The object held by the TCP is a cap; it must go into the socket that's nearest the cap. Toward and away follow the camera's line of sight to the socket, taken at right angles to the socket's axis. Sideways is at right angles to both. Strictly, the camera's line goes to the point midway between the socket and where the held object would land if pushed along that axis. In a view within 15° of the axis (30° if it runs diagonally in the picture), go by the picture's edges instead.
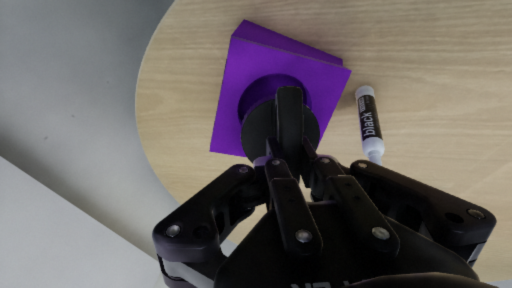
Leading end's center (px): [277, 131]
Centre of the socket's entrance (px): [275, 111]
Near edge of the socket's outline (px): [260, 77]
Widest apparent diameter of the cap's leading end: 74 px
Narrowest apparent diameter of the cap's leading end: 69 px
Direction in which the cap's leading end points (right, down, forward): [-0.05, -0.33, 0.94]
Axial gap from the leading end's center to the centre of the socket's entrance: 12 mm
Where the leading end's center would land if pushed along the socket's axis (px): [275, 125]

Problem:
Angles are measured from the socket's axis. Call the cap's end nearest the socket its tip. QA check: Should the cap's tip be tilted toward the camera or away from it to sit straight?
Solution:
The tip should be tilted 11.5° toward the camera.

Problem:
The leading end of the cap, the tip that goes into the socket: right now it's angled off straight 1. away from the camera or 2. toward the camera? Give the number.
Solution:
1

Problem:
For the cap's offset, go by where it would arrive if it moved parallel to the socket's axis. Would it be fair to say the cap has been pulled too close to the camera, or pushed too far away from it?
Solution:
pushed

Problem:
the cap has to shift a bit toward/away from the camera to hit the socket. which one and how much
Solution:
toward, 14 mm
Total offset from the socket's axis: 15 mm
